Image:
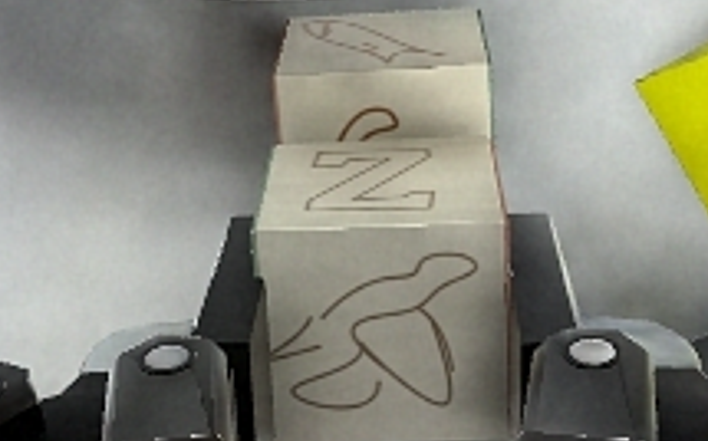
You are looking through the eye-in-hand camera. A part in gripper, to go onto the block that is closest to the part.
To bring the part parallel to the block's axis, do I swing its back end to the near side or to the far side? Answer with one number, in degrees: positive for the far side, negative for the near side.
0
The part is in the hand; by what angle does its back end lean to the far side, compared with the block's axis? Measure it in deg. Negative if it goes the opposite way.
0
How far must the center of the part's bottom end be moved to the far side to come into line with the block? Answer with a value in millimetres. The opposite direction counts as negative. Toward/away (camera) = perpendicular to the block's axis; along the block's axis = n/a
-9.2
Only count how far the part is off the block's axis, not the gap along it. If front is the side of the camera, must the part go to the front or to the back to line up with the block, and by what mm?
To the front, 9.2 mm.
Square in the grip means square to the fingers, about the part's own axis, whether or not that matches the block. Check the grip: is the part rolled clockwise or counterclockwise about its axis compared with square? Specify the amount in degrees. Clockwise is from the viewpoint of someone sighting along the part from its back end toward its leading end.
1° counterclockwise
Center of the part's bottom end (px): [386, 237]
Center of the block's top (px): [387, 169]
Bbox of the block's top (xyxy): [269, 62, 501, 271]
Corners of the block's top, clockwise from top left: [269, 75], [493, 62], [501, 260], [287, 271]
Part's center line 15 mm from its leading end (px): [386, 285]
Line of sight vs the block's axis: 22°
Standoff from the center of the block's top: 2.7 mm
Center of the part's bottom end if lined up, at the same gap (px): [387, 176]
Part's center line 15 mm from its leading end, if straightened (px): [386, 286]
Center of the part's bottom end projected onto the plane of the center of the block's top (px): [387, 229]
